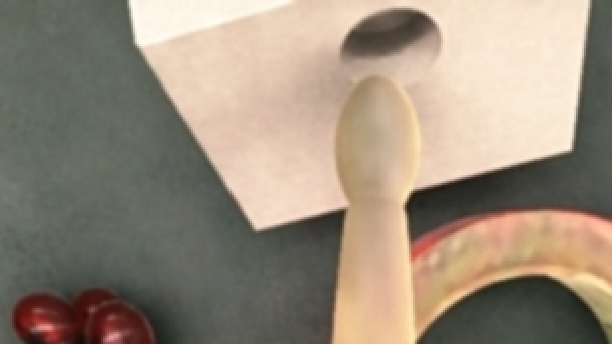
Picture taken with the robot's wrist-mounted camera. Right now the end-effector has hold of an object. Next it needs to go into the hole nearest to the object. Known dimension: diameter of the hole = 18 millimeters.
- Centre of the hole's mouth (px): [390, 51]
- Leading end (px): [378, 77]
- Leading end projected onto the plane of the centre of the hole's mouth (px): [373, 52]
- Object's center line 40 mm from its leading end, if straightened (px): [418, 295]
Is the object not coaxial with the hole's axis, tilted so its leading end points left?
No
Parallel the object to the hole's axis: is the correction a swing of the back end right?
Yes
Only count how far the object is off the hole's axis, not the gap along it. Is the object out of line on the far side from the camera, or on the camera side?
On the camera side, 0.8 mm.
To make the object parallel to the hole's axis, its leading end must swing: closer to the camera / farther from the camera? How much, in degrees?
Farther, 13.8 deg
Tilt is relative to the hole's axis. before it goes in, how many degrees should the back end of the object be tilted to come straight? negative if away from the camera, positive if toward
+13.8°
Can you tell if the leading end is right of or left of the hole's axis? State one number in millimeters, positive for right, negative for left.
-2.9
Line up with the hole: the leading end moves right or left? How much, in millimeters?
Right, 2.9 mm
